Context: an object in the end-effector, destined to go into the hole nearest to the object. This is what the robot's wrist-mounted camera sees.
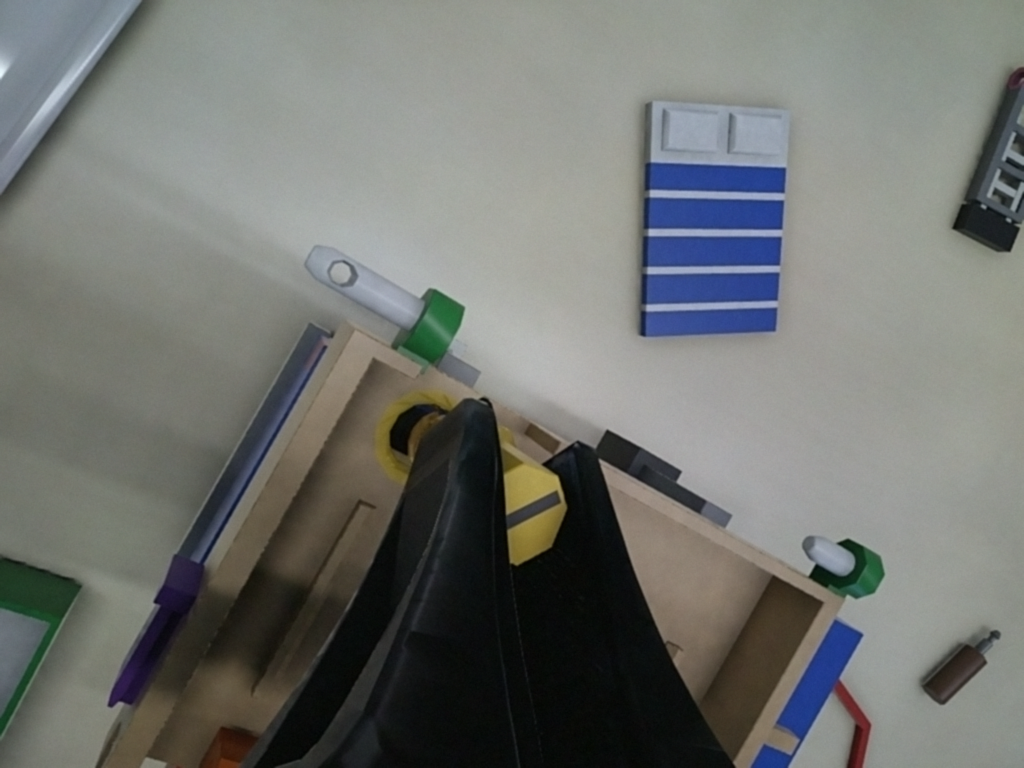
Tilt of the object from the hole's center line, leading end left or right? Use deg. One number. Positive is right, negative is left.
-5.5

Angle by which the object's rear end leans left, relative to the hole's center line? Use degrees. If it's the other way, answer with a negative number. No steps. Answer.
-5.5

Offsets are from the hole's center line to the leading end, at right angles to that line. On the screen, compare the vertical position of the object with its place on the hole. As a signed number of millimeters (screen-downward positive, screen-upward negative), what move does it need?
+1.2 mm

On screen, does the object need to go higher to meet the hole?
No

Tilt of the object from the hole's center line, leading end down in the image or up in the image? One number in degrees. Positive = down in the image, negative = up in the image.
-1.0

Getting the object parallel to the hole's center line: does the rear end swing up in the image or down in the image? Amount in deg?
Up, 1.0 degrees
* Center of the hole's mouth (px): (425, 439)
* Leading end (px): (439, 444)
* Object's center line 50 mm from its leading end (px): (516, 511)
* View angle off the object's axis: 23.3 degrees
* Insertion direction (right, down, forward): [-0.30, -0.17, 0.94]
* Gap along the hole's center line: 9.9 mm
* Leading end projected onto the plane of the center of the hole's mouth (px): (431, 435)
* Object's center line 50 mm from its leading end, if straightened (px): (493, 510)
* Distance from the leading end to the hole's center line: 2.0 mm
